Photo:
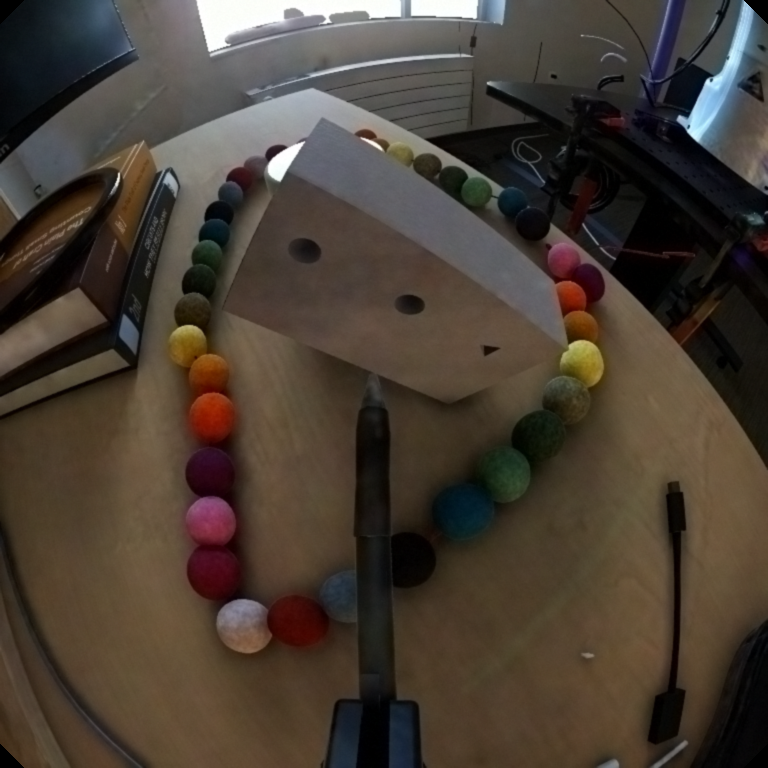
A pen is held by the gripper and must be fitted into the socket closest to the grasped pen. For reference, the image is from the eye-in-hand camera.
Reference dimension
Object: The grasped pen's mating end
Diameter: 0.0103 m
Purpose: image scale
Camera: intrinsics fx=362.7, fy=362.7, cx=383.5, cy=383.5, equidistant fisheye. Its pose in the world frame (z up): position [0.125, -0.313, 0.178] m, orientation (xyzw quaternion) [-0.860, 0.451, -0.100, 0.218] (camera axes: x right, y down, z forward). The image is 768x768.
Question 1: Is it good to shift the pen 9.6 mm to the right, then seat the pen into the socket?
Not yet. Swing the pen's rear end 7 degrees to the left, pivoting on its leading end. Then make that move, and push it straight in.

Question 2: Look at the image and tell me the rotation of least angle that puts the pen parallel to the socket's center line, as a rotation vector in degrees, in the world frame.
[0, 0, -7]

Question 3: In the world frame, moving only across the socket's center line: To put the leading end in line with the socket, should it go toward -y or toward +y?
-y

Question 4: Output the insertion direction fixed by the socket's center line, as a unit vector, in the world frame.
[0.87, 0.49, 0.00]
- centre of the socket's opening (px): (409, 305)
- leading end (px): (373, 374)
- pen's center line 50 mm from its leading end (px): (374, 537)
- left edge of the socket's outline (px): (393, 303)
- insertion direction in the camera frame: [0.10, -0.88, 0.46]
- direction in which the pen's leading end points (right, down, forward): [-0.02, -0.88, 0.47]
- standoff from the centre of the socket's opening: 30.0 mm
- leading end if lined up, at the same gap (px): (403, 377)
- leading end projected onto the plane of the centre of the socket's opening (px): (383, 302)
